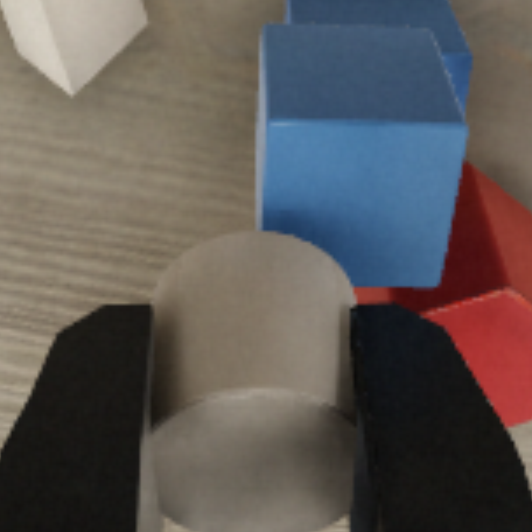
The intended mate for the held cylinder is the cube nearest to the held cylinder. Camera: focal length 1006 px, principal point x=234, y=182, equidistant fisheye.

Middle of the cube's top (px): x=359, y=210
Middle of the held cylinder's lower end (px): x=253, y=310
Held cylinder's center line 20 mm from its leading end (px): x=255, y=411
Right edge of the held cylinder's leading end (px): x=355, y=301
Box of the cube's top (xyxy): [256, 119, 472, 290]
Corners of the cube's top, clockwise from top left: x=265, y=119, x=472, y=125, x=440, y=290, x=256, y=288
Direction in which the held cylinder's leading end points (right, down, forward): [0.00, -0.55, 0.84]
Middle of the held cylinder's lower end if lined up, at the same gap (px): x=363, y=230
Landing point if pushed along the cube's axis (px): x=253, y=289
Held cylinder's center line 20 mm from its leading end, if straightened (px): x=255, y=414
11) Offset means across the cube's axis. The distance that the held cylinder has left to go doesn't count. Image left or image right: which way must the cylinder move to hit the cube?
Image right
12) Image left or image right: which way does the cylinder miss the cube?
Image left
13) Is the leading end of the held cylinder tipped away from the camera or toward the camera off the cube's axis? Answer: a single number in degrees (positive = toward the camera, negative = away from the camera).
-1
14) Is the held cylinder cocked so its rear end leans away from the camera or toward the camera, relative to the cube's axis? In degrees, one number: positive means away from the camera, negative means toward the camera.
-1
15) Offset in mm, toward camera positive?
-12.6 mm
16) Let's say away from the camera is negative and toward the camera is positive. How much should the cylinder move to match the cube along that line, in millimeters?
+12.6 mm
